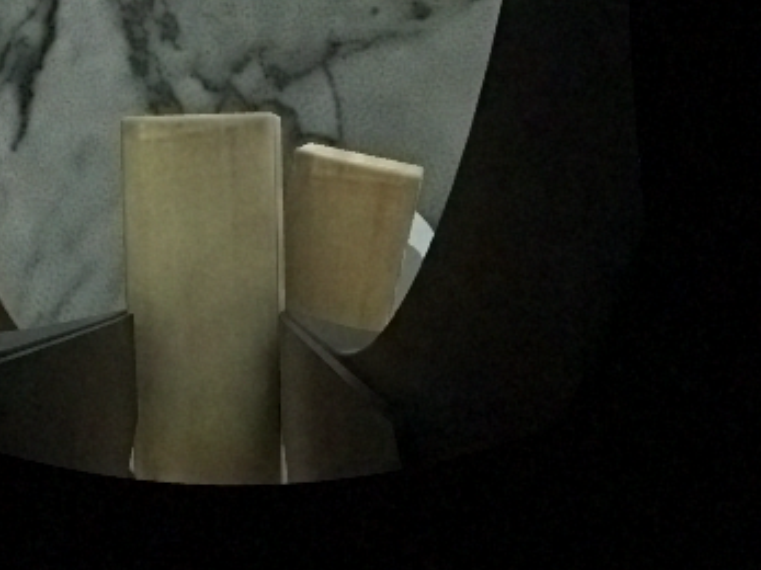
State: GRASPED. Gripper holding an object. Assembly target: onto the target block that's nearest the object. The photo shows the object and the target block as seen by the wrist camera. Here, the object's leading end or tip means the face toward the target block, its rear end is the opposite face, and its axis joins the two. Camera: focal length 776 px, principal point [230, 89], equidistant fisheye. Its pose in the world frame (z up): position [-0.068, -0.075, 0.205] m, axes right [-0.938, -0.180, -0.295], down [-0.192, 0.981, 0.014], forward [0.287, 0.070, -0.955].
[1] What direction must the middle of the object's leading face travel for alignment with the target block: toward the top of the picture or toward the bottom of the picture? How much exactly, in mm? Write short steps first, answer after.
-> Leading end at [215, 333], target block at [315, 349]
Gap along the axis ≈ 18.5 mm
Pushed straight on, it lands at [245, 304]
Its miss has a component of 39.0 px toward the top of the picture
Scale that way ≈ 4.79 px/mm
Offset = 39.0 / 4.79 = 8.1 mm
So: Down, 8.1 mm
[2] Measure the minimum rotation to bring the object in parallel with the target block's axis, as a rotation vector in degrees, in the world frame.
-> [-6, 8, 0]
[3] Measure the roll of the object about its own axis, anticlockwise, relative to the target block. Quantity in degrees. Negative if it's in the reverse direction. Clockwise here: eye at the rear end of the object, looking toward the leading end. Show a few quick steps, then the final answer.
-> Across its leading end, its midline runs from [147, 331] to [285, 333]
Matched to the target block, that would run from [148, 316] to [284, 348]
So it's rolled about 13° anticlockwise
So: +13
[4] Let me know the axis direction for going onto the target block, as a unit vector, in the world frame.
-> [0.00, 0.00, -1.00]
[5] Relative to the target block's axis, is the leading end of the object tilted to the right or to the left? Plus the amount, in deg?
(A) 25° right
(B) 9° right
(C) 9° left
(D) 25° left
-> C
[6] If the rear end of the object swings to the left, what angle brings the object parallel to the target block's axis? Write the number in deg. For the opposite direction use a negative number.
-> +9
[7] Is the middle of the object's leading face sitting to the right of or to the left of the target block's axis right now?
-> Left
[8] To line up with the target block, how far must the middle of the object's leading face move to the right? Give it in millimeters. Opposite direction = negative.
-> +14.3
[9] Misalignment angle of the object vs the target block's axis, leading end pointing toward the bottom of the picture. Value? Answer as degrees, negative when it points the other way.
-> +5
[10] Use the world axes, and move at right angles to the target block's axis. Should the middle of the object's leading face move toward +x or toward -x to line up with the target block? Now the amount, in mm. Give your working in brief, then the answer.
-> Move to the right ≈ 14.3 mm, along [-0.98, -0.19, 0.00]
Move toward the bottom of the picture ≈ 8.1 mm, along [-0.19, 0.98, 0.00]
x: 14.3 × -0.98 + 8.1 × -0.19 = -15.6 mm
So: -x, 15.6 mm
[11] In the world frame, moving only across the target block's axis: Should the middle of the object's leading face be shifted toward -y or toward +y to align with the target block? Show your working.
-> Move to the right ≈ 14.3 mm, along [-0.98, -0.19, 0.00]
Move toward the bottom of the picture ≈ 8.1 mm, along [-0.19, 0.98, 0.00]
y: 14.3 × -0.19 + 8.1 × 0.98 = 5.2 mm
So: +y
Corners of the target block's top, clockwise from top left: [291, 146], [423, 174], [333, 522], [220, 489]
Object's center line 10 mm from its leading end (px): [206, 347]
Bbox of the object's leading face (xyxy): [141, 115, 288, 525]
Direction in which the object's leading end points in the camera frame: [0.13, 0.07, 0.99]
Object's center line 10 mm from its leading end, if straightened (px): [196, 351]
